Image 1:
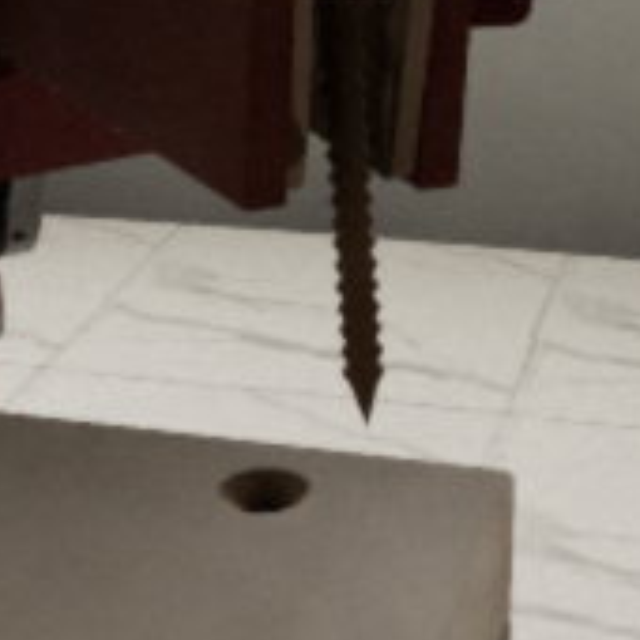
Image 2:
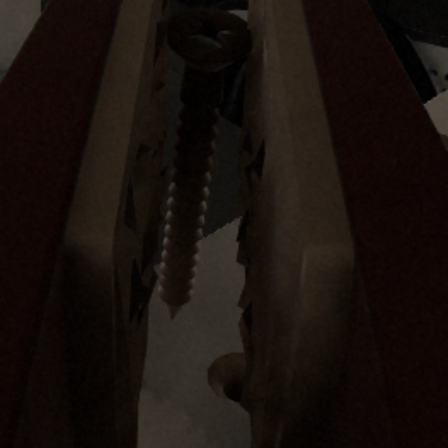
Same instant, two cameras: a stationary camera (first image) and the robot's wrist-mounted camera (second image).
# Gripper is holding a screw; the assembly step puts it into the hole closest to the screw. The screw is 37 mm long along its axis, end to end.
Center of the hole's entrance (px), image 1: [264, 490]
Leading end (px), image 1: [367, 427]
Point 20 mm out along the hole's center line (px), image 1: [254, 265]
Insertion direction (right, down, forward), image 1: [0.04, 0.89, 0.45]
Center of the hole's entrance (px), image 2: [242, 378]
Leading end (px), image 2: [171, 320]
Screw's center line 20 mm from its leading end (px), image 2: [189, 185]
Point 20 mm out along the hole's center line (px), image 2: [272, 239]
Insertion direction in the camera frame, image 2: [-0.11, 0.90, 0.43]
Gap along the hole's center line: 5.1 mm
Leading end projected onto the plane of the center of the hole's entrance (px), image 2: [167, 352]
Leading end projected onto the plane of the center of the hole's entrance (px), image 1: [367, 481]
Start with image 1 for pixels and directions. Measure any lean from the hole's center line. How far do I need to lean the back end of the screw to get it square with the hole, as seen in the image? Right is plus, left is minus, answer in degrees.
3°
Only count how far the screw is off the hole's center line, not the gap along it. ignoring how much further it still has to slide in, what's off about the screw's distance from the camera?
it's too far
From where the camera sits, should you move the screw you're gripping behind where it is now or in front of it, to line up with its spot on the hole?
In front
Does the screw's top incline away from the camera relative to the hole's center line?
Yes
